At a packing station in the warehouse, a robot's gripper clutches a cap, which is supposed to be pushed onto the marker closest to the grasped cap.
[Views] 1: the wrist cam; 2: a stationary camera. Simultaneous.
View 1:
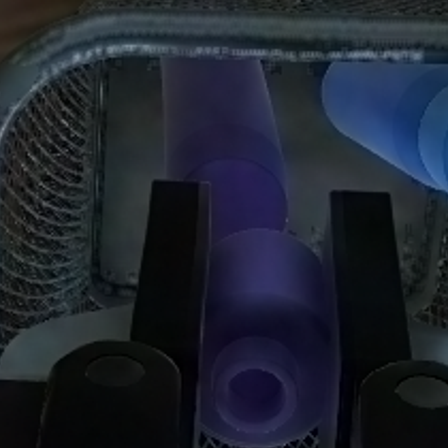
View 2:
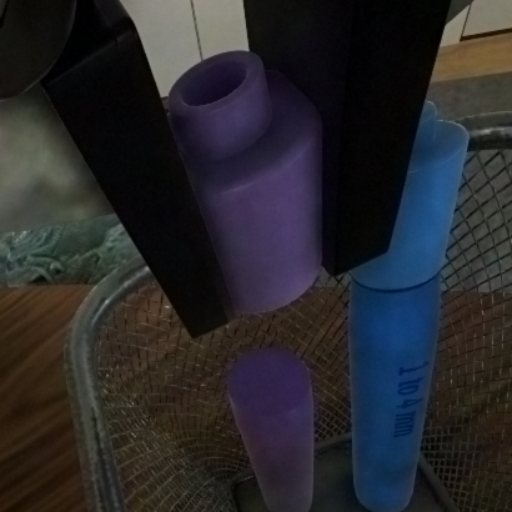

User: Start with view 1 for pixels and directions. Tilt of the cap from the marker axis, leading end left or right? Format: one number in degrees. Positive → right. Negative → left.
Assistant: 5.8
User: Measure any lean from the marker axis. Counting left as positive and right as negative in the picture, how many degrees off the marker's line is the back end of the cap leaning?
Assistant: 5.8°
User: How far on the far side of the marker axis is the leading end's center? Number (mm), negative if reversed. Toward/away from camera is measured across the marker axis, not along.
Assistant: -1.1
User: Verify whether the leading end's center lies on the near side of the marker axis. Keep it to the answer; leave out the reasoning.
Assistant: Yes
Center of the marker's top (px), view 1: [229, 213]
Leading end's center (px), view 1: [260, 288]
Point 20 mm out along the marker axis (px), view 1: [240, 273]
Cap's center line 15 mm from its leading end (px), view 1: [258, 347]
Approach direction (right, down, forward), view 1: [-0.08, -0.35, 0.93]
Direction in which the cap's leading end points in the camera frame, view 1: [0.02, -0.36, 0.93]
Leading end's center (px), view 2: [261, 268]
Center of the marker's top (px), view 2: [267, 380]
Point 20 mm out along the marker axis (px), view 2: [259, 316]
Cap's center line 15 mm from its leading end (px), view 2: [239, 180]
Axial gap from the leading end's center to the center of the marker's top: 28.2 mm
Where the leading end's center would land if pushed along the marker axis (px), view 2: [272, 370]
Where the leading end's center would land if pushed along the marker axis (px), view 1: [242, 202]
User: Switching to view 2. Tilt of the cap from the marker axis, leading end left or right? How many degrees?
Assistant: 5.0 degrees right
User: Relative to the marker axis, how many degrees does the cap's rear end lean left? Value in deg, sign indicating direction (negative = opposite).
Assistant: 5.0
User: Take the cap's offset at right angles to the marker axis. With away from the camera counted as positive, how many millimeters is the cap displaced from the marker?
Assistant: 2.0 mm
